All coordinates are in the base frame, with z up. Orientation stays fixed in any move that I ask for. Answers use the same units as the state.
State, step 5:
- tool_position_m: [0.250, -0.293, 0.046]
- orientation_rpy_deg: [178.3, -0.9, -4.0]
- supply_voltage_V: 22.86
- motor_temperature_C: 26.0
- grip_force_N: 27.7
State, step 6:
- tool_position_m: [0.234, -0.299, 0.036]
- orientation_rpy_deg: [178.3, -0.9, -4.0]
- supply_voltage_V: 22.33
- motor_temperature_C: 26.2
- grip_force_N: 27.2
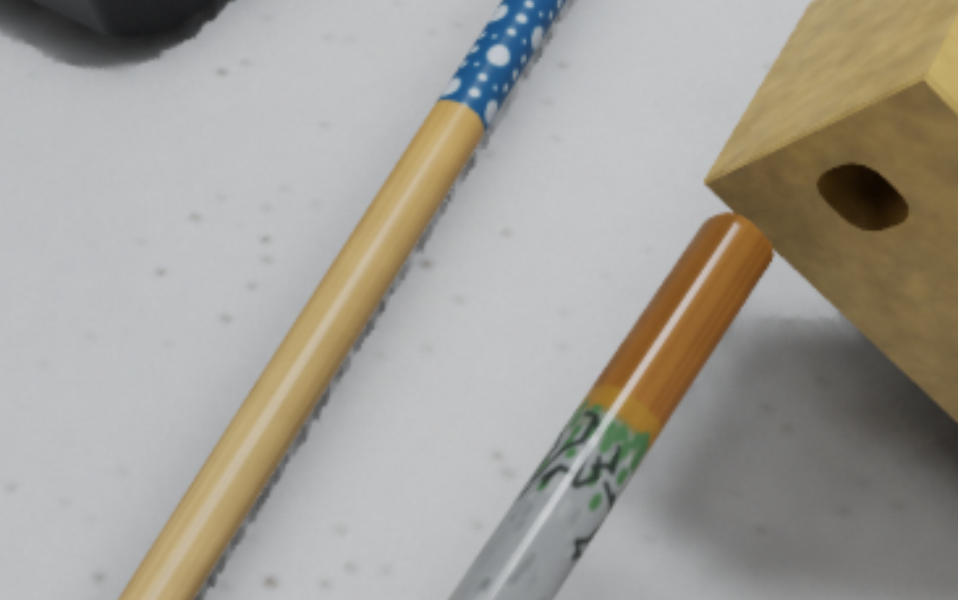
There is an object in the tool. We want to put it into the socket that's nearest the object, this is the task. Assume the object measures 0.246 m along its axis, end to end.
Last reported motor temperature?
26.2 C

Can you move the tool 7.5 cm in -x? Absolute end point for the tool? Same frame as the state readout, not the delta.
[0.159, -0.299, 0.036]
